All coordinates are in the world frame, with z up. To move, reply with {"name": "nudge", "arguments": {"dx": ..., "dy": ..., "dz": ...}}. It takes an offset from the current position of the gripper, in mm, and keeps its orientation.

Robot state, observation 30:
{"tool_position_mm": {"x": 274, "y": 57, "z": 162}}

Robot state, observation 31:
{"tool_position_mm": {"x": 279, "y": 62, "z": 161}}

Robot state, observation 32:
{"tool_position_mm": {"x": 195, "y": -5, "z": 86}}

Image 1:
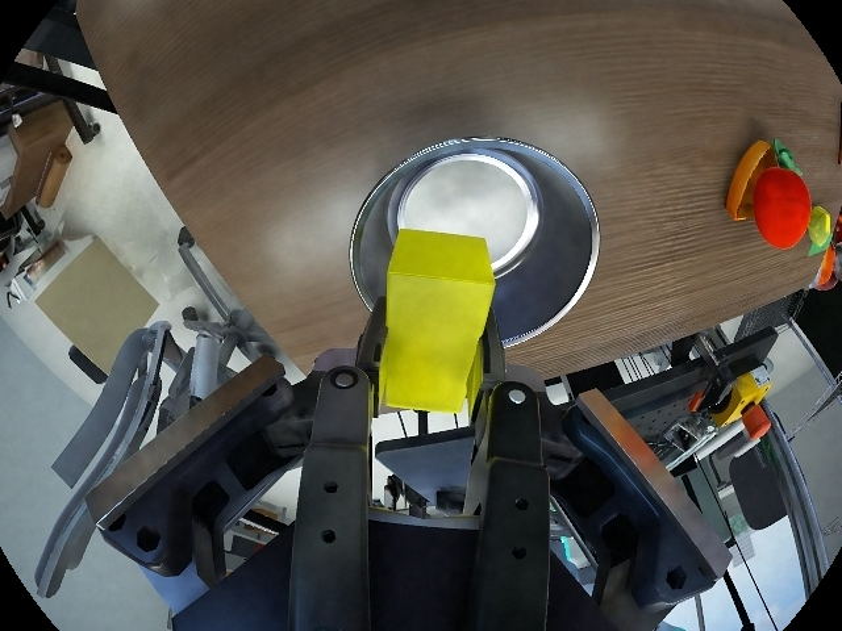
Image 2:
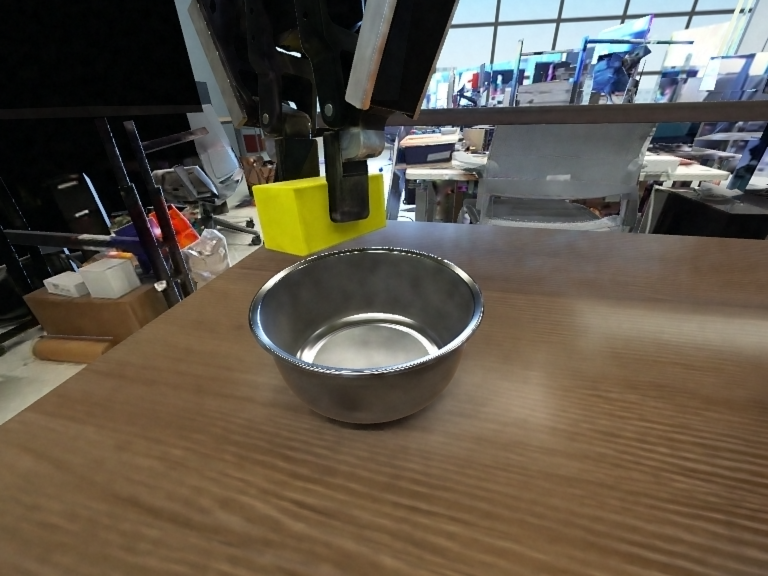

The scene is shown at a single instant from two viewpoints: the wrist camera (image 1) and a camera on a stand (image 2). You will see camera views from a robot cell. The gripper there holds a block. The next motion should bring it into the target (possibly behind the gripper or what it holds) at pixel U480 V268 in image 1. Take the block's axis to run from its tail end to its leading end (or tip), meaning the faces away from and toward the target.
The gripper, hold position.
{"name": "nudge", "arguments": {"dx": 0, "dy": 0, "dz": 0}}
